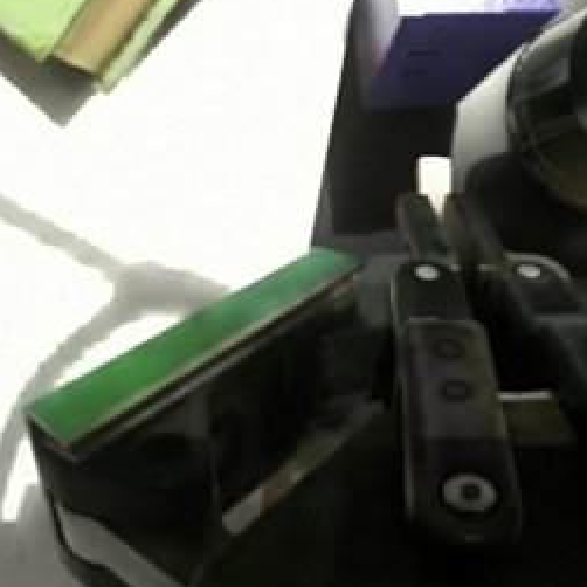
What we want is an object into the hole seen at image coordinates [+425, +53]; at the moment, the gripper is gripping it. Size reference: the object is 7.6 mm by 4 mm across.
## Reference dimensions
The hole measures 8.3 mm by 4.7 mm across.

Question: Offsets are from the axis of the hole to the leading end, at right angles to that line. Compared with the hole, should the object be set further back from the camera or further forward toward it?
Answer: Further forward
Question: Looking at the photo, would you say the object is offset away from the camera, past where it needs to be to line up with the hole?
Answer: Yes
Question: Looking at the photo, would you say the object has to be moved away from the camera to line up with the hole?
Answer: No
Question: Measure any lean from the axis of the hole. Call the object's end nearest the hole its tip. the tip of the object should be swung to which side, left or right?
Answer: left
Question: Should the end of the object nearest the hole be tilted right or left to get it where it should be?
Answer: left
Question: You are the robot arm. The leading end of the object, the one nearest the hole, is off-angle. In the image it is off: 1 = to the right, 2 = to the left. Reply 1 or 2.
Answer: 1
